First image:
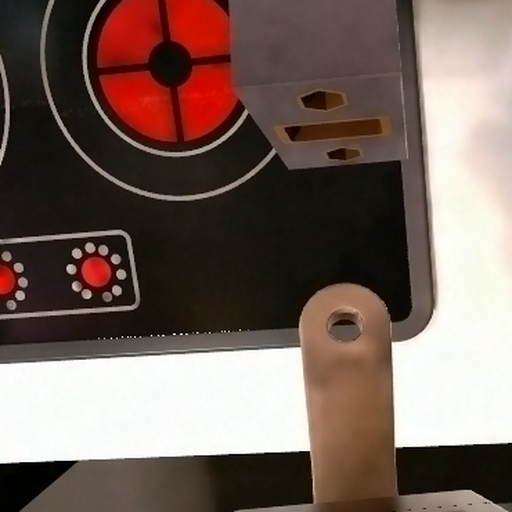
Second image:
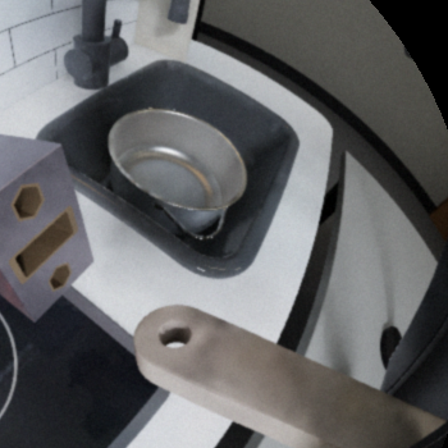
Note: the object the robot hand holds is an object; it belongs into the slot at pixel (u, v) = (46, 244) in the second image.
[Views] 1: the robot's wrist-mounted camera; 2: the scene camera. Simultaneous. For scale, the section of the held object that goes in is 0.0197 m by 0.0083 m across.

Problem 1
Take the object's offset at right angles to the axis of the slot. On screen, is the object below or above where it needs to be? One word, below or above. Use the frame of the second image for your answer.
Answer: below
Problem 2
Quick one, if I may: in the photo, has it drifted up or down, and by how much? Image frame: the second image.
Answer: Down, 6.3 mm
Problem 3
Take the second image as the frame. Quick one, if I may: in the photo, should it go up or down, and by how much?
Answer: Up, 6.3 mm
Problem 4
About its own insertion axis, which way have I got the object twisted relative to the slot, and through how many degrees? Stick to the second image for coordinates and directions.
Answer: Clockwise, through 9 degrees.
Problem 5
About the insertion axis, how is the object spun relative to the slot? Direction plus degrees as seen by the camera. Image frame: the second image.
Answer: CW 9°
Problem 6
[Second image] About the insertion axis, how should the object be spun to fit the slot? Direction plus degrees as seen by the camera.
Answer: CCW 9°
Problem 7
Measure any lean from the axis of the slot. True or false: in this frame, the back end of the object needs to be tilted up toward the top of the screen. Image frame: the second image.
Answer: False
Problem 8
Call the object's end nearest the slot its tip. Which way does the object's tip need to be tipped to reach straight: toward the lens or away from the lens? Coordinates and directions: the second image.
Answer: Toward the lens, by 12°.
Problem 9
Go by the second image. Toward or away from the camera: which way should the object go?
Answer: Toward the camera
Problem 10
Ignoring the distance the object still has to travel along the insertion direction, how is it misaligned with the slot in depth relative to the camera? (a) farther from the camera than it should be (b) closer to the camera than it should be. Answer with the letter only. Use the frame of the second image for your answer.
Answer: a
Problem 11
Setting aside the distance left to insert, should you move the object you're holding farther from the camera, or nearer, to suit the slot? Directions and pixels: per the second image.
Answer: Nearer
